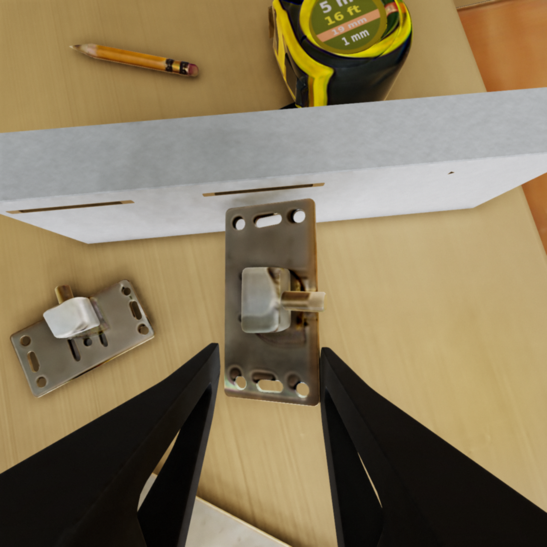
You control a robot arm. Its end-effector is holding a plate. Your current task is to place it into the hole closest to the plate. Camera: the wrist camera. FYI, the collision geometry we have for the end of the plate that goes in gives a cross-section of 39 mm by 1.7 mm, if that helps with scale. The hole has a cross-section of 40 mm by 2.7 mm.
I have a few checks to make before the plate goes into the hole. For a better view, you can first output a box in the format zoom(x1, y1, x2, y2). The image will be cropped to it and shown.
zoom(120, 170, 430, 480)
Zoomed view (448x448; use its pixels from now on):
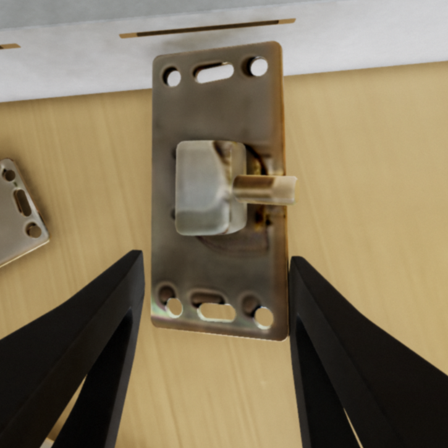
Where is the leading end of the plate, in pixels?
(212, 47)
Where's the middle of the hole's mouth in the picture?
(207, 28)
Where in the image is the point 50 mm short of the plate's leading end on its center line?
(215, 229)
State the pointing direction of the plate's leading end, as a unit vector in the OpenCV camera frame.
[-0.01, -1.00, 0.09]
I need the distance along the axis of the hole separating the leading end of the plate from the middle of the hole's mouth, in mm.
5.7 mm
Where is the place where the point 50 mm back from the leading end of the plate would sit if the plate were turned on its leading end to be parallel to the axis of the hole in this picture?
(230, 228)
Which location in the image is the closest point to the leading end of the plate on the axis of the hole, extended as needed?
(209, 48)
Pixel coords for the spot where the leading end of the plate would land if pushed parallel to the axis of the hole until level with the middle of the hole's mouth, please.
(210, 28)
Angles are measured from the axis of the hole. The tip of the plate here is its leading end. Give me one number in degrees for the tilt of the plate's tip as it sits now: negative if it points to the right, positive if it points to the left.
-5°
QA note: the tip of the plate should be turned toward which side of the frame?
Left
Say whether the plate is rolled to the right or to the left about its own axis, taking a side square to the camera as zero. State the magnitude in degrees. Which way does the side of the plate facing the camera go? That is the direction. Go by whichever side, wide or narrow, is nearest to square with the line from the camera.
Left, 23°
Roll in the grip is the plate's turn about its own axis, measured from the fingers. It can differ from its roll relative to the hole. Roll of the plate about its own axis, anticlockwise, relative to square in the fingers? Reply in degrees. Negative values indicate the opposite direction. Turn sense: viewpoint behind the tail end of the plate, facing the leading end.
22
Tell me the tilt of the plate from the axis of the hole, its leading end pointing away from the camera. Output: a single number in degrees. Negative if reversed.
-1
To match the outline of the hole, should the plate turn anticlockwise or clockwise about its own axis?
Clockwise
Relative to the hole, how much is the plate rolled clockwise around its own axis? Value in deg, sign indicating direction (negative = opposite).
-23
